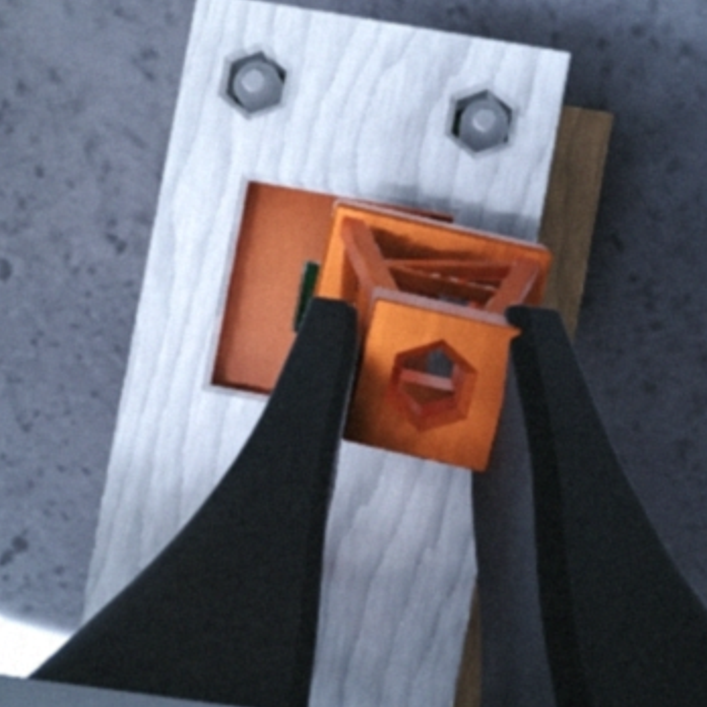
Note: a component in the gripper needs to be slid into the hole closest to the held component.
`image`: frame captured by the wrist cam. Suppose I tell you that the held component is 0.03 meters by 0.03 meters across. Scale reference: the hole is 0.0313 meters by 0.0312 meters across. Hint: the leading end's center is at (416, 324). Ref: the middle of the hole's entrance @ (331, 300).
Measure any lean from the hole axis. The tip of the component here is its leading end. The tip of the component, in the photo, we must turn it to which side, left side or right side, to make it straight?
right
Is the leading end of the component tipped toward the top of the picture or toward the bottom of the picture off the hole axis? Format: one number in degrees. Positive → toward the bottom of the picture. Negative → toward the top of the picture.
-12
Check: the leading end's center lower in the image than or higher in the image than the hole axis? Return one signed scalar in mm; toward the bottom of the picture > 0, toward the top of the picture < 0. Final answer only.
4
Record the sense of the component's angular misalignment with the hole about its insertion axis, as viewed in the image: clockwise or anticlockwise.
clockwise
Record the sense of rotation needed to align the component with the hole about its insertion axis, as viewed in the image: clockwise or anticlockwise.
anticlockwise
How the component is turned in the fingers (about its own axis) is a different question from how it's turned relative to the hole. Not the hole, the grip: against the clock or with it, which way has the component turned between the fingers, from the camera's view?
with
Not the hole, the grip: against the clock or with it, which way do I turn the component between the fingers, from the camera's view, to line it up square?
against
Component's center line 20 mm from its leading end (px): (422, 351)
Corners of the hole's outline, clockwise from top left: (244, 174), (458, 212), (419, 427), (204, 387)
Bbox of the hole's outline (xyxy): [204, 174, 458, 427]
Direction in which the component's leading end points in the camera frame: [0.01, -0.16, 0.99]
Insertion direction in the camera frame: [0.06, 0.04, 1.00]
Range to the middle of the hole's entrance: 21.6 cm
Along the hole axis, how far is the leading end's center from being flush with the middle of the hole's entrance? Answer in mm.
Can't tell exactly from nearly end-on: probably 5 to 28 mm. A look from the side would settle it.
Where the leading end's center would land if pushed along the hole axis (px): (417, 326)
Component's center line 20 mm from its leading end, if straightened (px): (414, 318)
